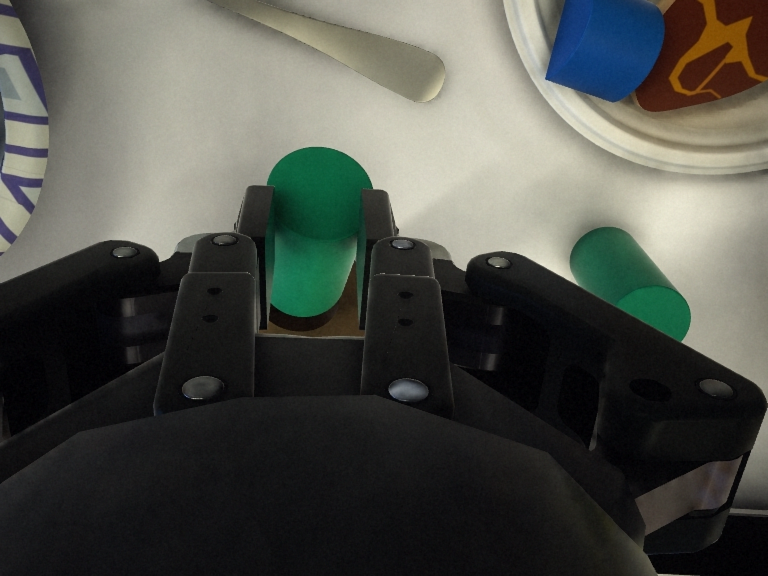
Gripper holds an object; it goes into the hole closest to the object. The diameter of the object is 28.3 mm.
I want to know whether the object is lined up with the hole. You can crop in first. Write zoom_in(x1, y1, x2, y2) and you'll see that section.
zoom_in(130, 70, 450, 390)
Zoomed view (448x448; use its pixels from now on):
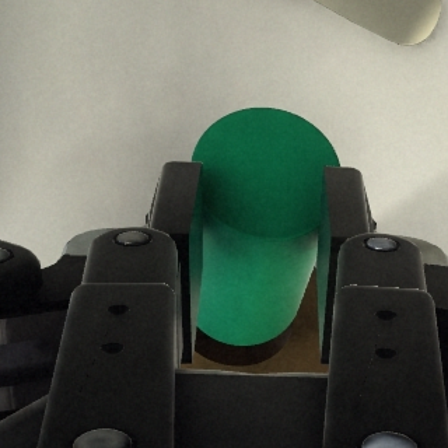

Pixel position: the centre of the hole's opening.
[234, 314]

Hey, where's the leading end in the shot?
[241, 290]

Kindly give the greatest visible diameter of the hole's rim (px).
120

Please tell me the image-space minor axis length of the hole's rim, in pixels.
98

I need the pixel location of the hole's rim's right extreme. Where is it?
[291, 329]

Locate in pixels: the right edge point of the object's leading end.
[299, 305]

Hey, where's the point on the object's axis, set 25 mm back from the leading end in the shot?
[251, 246]

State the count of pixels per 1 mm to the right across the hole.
4.1

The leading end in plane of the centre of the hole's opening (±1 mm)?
No

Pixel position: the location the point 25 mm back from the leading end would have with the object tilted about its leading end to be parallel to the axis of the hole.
[258, 226]

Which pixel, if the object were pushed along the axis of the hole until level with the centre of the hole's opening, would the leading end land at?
[235, 313]

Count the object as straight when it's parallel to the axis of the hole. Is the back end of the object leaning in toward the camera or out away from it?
toward

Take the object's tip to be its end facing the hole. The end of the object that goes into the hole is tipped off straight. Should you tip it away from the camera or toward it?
toward

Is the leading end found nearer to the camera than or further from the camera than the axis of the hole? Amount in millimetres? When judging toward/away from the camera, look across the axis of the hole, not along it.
0 mm

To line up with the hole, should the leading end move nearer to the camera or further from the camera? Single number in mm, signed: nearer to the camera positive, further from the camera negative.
0

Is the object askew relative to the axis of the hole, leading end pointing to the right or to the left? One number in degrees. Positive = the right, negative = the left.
1
